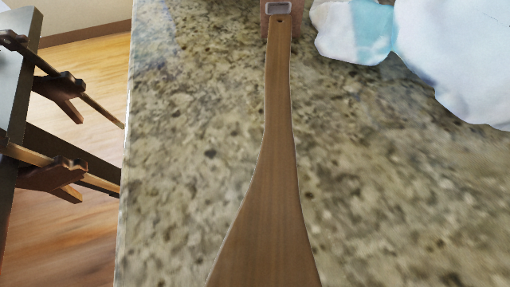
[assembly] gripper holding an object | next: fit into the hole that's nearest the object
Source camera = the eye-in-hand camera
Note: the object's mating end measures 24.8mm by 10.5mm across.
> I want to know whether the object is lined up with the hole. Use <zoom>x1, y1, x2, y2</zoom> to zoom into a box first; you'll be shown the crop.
<zoom>230, 0, 340, 110</zoom>
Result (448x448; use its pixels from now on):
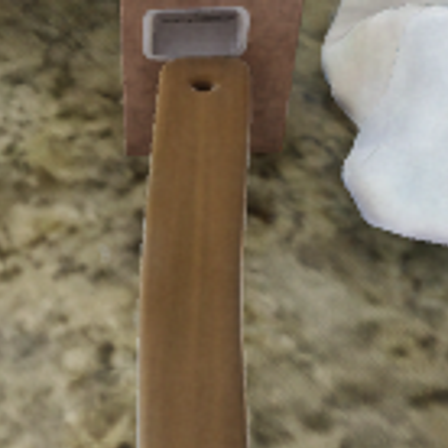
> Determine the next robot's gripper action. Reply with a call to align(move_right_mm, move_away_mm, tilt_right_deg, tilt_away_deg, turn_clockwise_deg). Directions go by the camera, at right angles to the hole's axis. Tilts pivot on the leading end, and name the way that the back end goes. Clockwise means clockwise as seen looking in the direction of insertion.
align(-2.9, -7.1, 1, 6, -1)
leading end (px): (204, 72)
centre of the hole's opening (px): (195, 34)
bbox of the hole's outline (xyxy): [148, 9, 243, 57]
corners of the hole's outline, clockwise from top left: (148, 13), (243, 9), (239, 54), (149, 57)
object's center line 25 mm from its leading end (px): (203, 116)
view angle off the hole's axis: 26.9 degrees
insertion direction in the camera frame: [0.07, -0.89, 0.46]
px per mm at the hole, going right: 3.6
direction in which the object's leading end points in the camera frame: [0.09, -0.83, 0.55]
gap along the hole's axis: 6.0 mm
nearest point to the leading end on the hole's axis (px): (194, 46)
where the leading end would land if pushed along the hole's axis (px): (204, 60)
